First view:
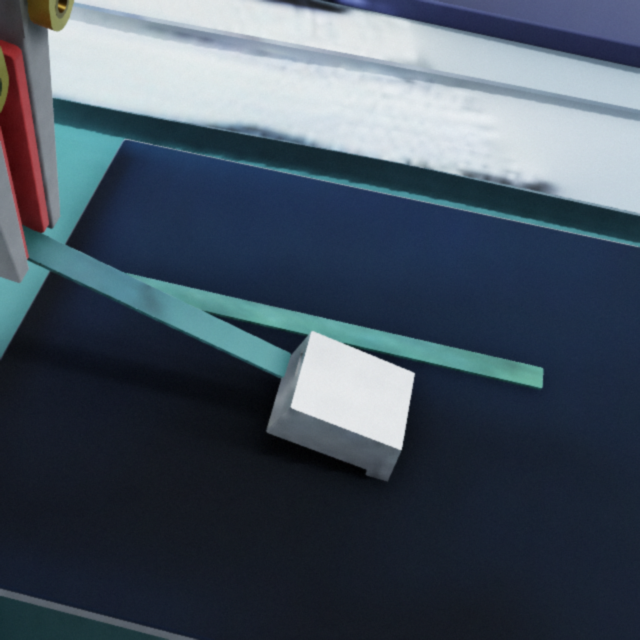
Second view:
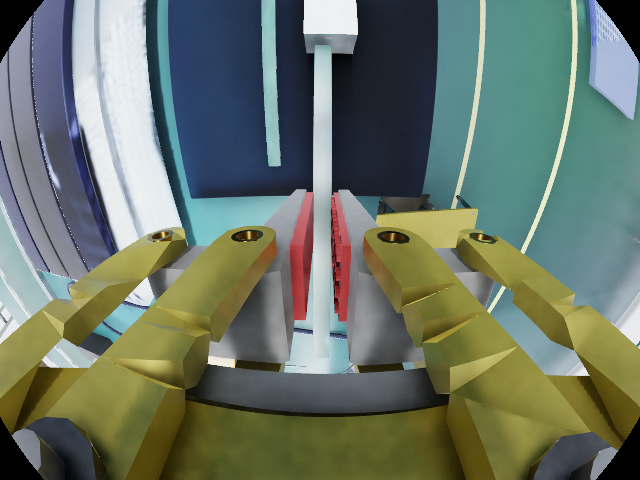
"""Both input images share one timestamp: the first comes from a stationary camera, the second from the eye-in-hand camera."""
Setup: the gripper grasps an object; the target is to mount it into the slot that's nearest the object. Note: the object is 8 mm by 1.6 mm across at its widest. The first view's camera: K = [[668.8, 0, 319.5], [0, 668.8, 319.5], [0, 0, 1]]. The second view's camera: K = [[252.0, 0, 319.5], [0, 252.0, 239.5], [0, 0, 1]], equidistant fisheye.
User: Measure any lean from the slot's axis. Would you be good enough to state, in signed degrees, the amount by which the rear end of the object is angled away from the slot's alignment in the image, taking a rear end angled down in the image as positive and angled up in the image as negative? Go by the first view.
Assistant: -4°
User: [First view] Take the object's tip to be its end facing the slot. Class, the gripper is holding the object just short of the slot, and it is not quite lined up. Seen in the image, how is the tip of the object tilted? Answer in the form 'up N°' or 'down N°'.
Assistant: down 4°
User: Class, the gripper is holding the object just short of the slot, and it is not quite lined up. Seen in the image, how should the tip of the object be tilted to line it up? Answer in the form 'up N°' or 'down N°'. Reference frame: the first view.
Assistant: up 4°
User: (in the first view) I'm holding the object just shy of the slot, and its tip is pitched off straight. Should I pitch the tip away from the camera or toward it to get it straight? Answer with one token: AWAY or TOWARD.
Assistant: TOWARD
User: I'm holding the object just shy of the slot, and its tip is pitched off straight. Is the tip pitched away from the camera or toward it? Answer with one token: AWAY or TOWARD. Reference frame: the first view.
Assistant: AWAY
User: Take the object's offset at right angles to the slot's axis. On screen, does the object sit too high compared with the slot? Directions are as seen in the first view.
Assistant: No
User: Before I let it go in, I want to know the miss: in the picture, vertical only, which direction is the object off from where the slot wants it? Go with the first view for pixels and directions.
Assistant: Down
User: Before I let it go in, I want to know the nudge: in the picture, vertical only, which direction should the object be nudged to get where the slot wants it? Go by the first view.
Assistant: Up
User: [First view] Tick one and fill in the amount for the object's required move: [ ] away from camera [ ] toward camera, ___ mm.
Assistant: Toward camera, 4.4 mm
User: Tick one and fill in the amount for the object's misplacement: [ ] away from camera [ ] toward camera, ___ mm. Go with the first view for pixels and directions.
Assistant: Away from camera, 4.4 mm
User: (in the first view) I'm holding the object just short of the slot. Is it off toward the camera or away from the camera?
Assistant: It's off away from the camera.
